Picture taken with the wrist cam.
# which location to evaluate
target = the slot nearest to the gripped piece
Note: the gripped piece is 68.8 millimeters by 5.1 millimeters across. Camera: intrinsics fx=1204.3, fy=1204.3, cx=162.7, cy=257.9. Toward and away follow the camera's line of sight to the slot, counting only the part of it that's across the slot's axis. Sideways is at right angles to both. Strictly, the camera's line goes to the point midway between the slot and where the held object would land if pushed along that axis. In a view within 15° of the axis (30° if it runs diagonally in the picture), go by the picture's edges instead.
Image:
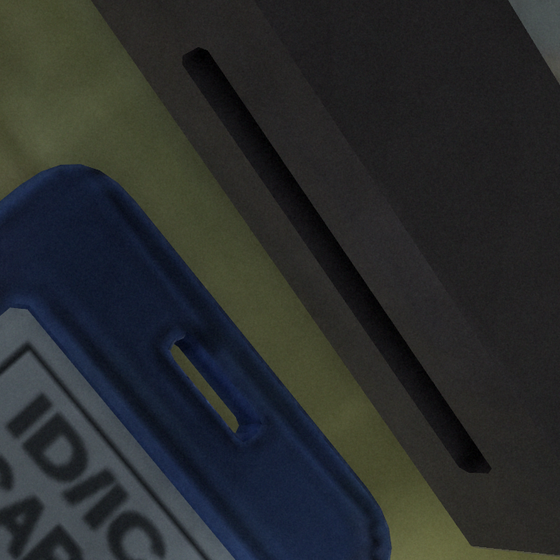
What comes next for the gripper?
Tilt the gripped piece's back end 4° toward the camera, pivoting on its leading end. Roll it 7° clockwise, as seen from its back end. Shift the gripped piece 1.7 mm right and 3.9 mm toward the camera. Then guide it straight in.
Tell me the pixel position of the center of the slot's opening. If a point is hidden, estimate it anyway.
(341, 271)
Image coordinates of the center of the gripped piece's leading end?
(248, 348)
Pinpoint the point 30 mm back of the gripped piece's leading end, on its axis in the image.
(82, 510)
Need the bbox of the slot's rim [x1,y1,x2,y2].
[177, 44, 495, 473]
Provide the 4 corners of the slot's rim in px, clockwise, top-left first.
(177, 58), (203, 44), (495, 473), (462, 472)
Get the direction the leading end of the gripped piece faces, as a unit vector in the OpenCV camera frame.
[0.68, -0.61, 0.40]
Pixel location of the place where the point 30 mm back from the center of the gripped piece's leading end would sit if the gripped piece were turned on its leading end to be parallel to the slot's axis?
(88, 509)
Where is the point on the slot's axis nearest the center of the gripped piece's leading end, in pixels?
(267, 347)
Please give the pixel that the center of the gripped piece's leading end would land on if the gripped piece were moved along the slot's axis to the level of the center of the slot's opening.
(320, 274)
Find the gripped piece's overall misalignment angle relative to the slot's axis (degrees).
4°
